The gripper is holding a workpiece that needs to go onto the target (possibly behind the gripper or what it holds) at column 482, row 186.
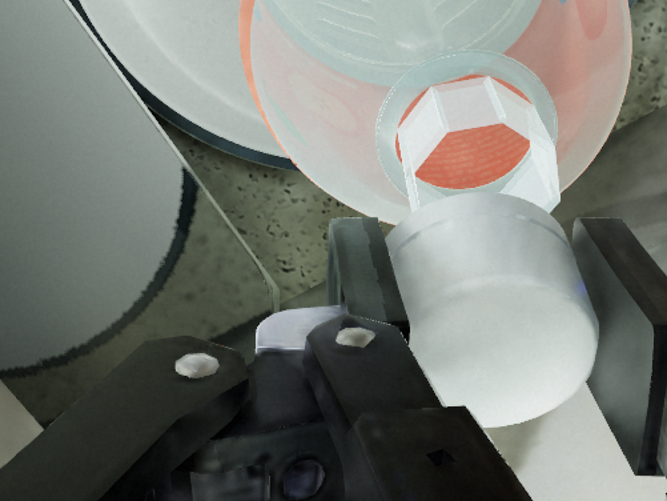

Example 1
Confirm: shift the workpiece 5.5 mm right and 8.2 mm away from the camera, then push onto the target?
No. That move goes the wrong way. Swing the workpiece's tail end 10 degrees toward the camera, pivoting on its leading end. Shift the workpiece 5.5 mm right and 8.2 mm toward the camera. Then slide it straight on.
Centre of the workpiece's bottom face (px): (470, 269)
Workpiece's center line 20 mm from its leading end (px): (495, 360)
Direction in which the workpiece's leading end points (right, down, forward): [0.01, -0.56, 0.83]
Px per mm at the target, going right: 6.3
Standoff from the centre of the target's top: 10.3 mm
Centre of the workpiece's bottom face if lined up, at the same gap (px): (492, 216)
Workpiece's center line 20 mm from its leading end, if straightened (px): (490, 342)
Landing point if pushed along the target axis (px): (462, 237)
